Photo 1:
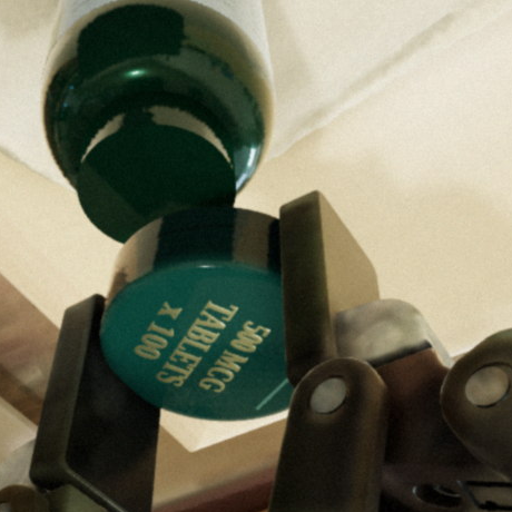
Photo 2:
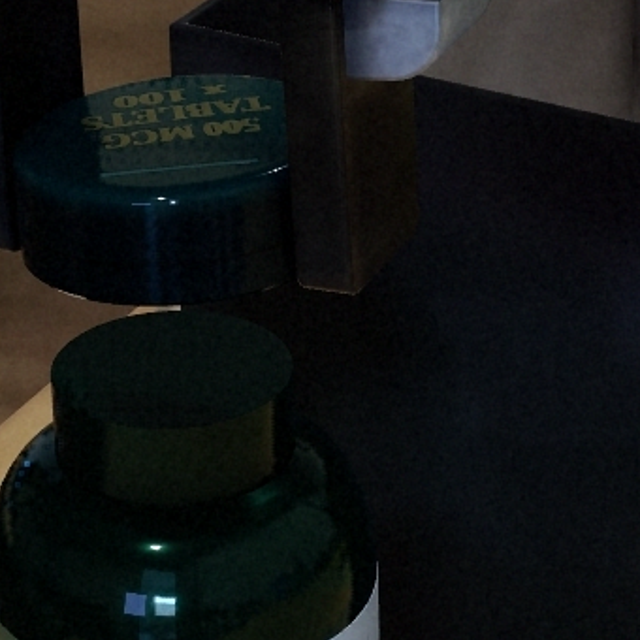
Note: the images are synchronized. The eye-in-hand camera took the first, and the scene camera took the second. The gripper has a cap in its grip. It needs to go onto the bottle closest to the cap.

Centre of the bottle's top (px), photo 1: [157, 191]
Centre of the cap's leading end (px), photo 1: [224, 292]
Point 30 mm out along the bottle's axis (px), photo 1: [154, 302]
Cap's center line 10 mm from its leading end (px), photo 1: [220, 335]
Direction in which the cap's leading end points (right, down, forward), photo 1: [0.03, -0.71, 0.71]
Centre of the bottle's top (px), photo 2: [171, 367]
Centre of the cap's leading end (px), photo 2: [187, 240]
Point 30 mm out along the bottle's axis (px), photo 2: [161, 152]
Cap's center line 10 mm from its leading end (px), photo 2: [180, 162]
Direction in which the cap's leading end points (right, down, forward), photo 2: [0.09, 0.91, 0.39]
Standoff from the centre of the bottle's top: 24 mm
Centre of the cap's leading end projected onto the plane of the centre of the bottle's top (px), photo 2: [195, 415]
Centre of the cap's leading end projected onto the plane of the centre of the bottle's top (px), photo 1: [219, 206]

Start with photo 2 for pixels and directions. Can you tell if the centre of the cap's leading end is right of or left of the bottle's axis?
Right

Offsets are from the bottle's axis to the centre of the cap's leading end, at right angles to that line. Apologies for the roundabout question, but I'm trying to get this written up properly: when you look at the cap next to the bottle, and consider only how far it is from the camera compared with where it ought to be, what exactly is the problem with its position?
It's too close to the camera

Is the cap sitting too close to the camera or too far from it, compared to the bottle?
Too close

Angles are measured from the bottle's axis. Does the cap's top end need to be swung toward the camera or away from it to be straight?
The top end needs to be swung toward the camera.

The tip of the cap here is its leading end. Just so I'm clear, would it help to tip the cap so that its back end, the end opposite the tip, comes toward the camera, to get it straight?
Yes

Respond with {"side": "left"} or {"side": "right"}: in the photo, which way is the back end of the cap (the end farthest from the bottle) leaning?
{"side": "left"}

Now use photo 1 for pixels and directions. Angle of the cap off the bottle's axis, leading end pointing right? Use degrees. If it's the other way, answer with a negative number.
5.5

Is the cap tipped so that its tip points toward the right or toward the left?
Its tip points toward the right.
